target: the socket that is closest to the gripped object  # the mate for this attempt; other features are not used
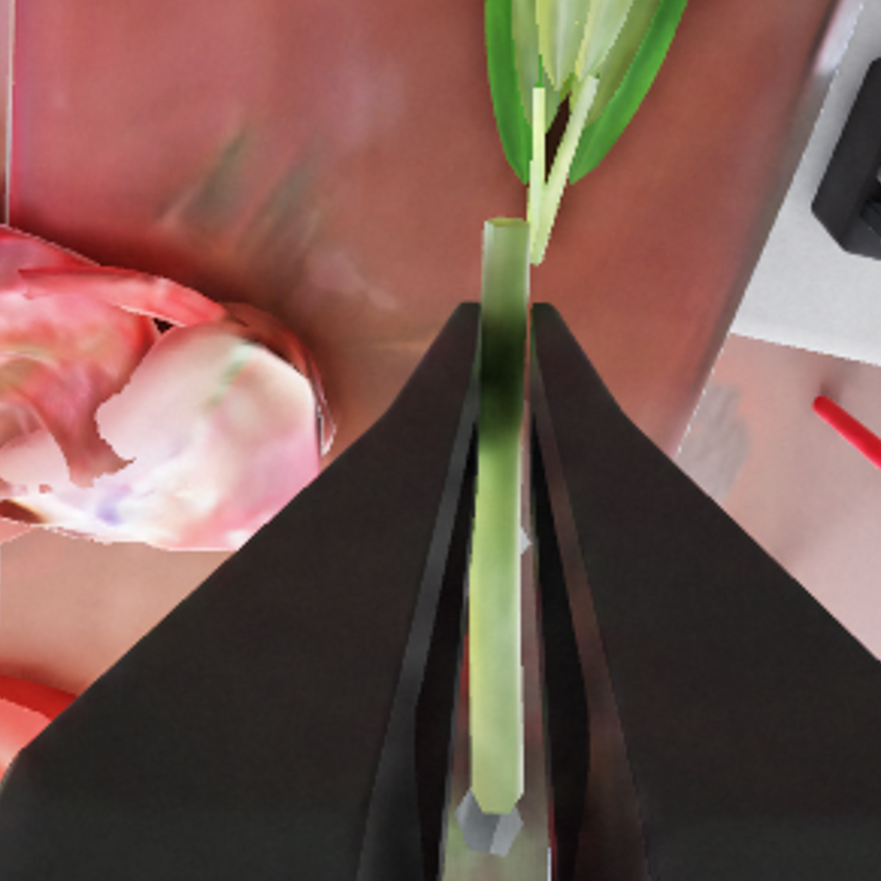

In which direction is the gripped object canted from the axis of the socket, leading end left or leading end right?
Right

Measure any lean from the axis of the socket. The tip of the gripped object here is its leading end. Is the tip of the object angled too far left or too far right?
Too far right

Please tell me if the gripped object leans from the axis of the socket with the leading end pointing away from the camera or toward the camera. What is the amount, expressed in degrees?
Toward, 9°

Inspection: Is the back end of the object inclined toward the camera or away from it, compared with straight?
The back end is inclined 9° away from the camera.

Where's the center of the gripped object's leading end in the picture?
(497, 791)

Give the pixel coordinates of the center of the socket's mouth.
(489, 818)

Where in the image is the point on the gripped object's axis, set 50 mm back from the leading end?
(502, 492)

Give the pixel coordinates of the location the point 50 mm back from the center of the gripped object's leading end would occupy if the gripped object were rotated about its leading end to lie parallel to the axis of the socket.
(566, 550)

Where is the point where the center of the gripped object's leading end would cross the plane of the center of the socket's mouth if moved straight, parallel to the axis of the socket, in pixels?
(490, 816)

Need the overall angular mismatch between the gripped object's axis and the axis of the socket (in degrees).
15°
